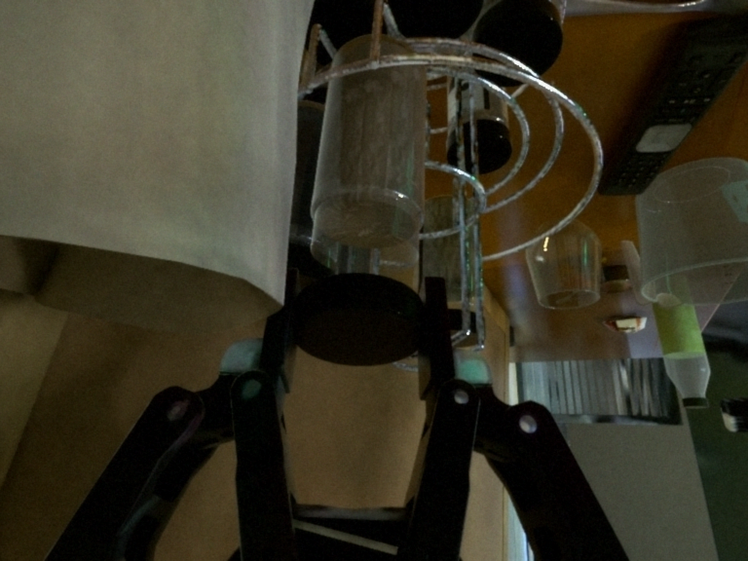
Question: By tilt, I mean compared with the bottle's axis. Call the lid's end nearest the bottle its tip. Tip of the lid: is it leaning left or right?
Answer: Left.
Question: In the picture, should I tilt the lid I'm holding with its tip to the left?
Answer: No
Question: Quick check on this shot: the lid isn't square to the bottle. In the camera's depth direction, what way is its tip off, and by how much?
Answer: Away from the camera, 13°
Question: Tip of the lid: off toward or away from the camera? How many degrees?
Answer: Away, 13°
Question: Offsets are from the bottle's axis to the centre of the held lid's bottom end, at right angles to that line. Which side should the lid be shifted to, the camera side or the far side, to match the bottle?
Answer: The camera side, 3 mm.
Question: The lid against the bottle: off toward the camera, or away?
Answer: away
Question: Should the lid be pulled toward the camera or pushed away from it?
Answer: pulled
